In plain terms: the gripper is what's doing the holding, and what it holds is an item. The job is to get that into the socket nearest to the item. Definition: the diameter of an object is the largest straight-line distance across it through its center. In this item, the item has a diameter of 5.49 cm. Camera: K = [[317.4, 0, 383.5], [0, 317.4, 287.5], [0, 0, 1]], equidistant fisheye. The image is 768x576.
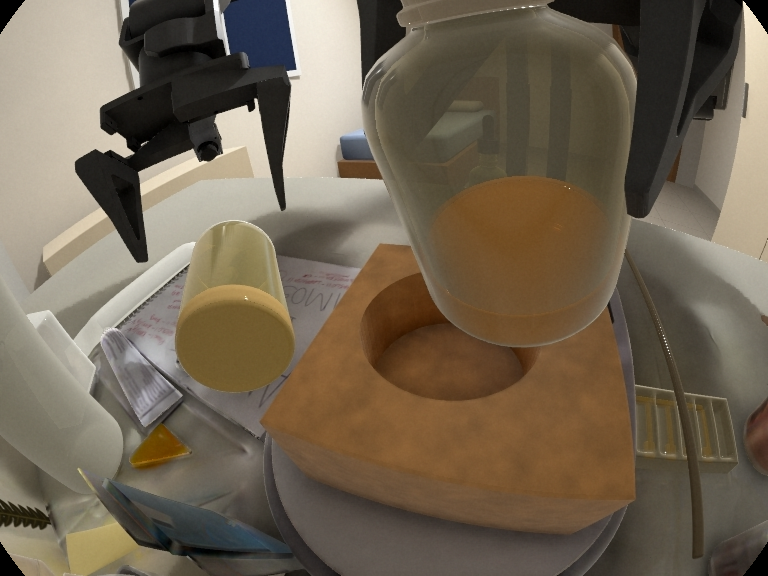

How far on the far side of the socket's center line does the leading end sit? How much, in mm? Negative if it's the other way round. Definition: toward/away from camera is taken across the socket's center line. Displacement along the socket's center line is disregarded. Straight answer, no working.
8.3

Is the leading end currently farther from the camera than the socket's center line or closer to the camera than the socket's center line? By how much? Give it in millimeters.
Farther, 8.3 mm

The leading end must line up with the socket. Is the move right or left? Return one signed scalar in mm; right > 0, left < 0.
-18.9

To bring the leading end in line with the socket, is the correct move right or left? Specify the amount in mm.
Left, 18.9 mm

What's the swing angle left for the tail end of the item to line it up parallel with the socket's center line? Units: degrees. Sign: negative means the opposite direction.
-10

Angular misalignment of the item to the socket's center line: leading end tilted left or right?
Right

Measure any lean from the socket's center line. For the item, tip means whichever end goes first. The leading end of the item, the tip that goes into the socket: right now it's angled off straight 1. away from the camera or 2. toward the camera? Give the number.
1

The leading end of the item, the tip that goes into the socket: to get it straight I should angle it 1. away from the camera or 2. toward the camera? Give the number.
2

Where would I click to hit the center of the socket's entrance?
(452, 321)

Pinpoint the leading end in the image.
(521, 267)

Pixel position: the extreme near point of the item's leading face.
(523, 350)

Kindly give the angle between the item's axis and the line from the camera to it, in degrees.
43°

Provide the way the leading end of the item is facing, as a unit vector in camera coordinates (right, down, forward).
[0.35, 0.63, 0.69]

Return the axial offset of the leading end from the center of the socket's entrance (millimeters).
16.3 mm

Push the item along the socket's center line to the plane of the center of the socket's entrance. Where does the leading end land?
(514, 310)

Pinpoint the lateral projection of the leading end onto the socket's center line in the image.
(453, 277)
